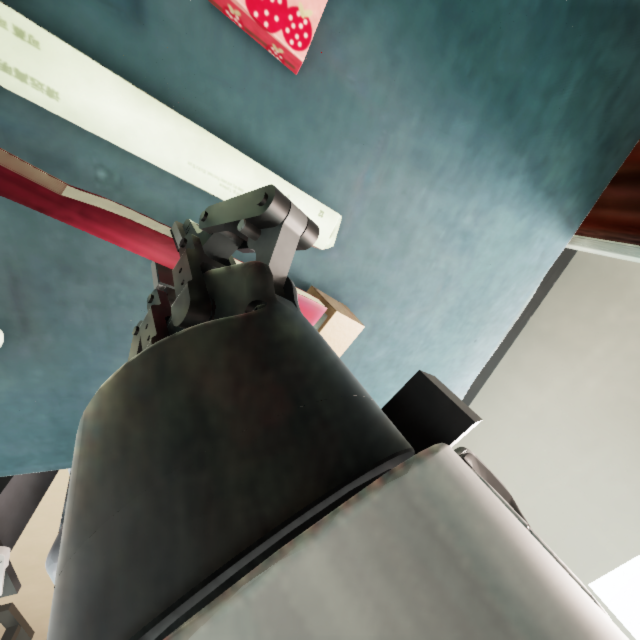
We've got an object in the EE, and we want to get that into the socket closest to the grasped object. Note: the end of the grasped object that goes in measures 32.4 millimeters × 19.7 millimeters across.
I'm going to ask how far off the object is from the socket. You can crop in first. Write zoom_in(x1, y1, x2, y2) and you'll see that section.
zoom_in(270, 250, 370, 350)
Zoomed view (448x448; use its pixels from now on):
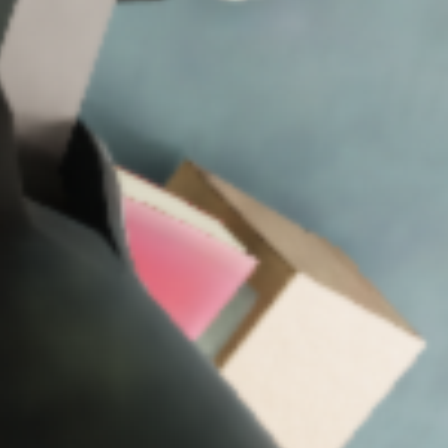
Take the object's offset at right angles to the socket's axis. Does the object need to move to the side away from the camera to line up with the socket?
Yes
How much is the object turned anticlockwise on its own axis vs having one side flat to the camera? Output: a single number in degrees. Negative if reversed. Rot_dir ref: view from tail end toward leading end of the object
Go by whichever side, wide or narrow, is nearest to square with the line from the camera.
-19
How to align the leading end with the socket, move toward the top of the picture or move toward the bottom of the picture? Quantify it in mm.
11 mm down
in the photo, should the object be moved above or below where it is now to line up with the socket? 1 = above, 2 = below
2
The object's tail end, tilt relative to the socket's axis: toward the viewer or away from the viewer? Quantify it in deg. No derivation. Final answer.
4° toward
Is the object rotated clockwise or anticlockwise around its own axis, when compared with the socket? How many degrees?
1° clockwise
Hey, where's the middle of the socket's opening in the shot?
(186,332)
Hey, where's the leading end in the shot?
(198,291)
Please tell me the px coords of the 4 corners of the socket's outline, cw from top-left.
(206,257), (247,303), (166,408), (130,358)
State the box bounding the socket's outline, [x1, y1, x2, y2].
[130, 257, 247, 408]
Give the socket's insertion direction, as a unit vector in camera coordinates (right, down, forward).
[0.64, 0.30, 0.70]
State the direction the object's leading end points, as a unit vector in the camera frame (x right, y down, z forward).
[0.60, 0.27, 0.75]
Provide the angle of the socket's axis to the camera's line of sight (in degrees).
47
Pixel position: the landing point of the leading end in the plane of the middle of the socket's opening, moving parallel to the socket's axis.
(224,303)
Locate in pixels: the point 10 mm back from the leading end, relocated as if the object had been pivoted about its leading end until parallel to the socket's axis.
(170,278)
